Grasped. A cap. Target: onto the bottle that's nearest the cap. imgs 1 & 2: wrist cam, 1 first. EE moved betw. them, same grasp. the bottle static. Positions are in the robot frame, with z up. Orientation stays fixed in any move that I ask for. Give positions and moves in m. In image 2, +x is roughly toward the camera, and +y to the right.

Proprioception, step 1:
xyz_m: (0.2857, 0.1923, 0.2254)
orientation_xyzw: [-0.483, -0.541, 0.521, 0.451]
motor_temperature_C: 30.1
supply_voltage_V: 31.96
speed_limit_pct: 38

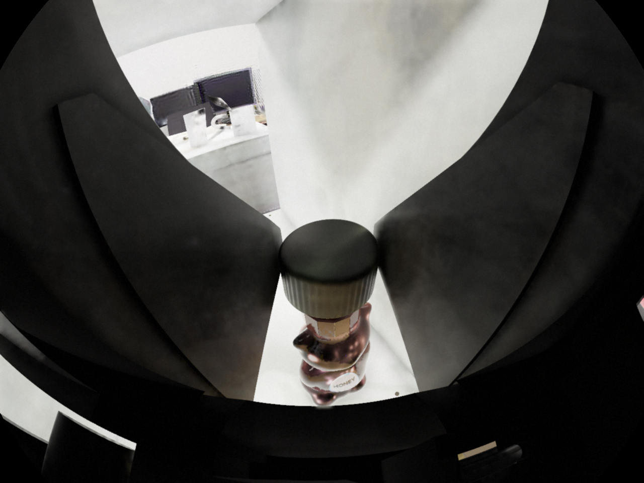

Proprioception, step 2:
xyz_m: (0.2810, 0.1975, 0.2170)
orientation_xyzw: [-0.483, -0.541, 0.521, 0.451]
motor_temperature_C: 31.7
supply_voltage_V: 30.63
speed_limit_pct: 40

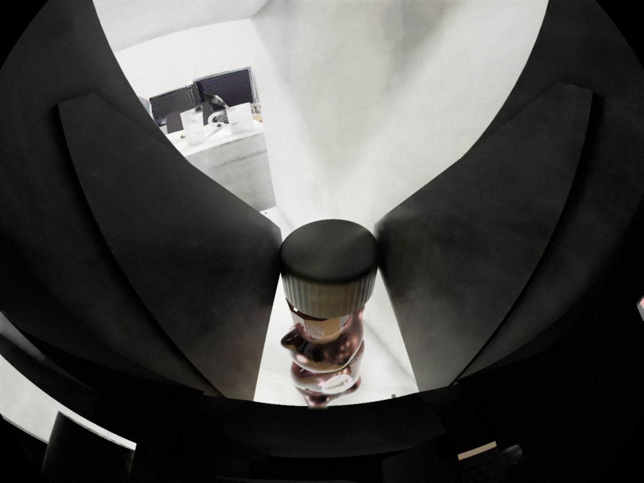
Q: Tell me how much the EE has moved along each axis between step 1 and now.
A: (-0.0047, 0.0052, -0.0084)
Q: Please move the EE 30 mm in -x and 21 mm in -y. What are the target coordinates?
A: (0.2510, 0.1765, 0.2170)
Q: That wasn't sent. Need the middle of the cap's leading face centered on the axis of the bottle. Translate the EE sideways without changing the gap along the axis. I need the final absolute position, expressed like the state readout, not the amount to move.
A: (0.2708, 0.1903, 0.2170)
